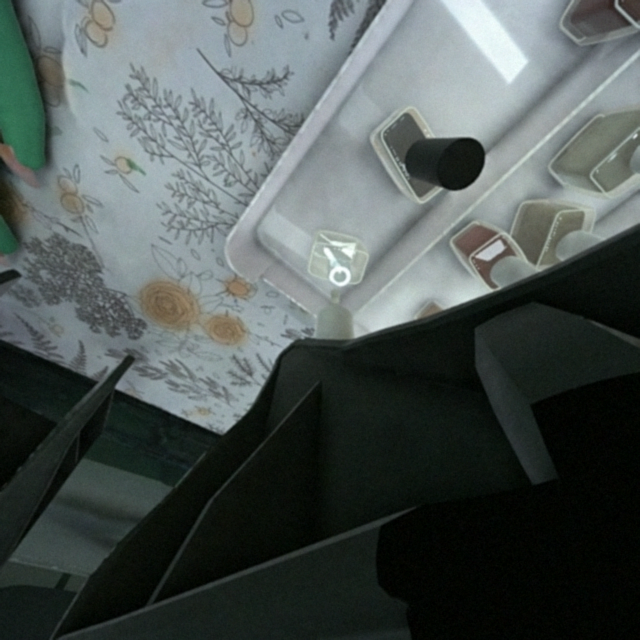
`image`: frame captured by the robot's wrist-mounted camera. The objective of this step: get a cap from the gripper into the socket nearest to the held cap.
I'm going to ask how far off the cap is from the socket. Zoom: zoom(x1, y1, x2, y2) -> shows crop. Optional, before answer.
zoom(280, 250, 380, 350)
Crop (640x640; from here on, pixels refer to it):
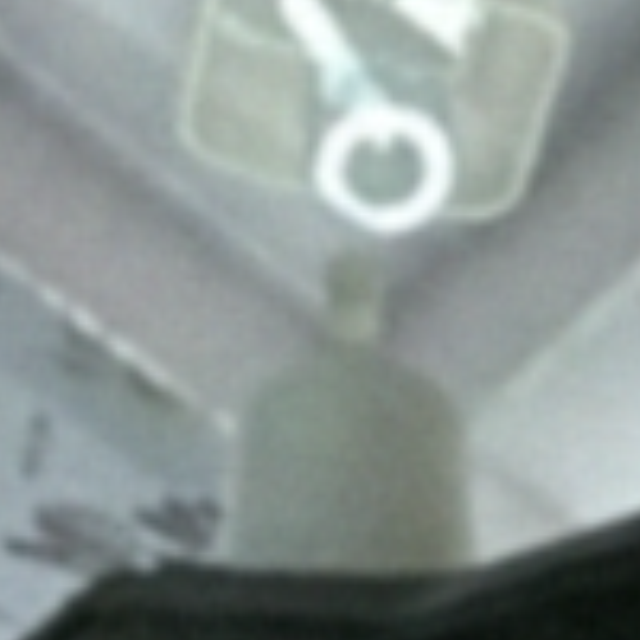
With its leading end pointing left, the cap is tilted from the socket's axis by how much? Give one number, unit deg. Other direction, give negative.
-3
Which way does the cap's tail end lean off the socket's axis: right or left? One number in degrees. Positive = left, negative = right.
3
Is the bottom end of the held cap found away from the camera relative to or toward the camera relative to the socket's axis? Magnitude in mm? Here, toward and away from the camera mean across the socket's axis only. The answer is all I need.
Away, 5.4 mm
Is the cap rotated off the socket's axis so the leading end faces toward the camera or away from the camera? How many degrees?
Toward, 1 degree
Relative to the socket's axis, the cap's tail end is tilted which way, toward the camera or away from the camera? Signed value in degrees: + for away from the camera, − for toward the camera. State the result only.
1
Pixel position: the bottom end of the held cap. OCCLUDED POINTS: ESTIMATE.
[355, 256]
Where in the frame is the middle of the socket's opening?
[383, 170]
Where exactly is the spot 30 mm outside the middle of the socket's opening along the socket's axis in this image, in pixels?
[412, 366]
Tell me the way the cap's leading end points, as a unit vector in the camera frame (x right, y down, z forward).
[0.06, -0.56, 0.83]
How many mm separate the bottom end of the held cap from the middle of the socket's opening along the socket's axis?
3.0 mm
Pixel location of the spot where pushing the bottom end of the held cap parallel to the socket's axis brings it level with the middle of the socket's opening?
[353, 239]
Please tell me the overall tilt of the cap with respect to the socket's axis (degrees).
4 degrees
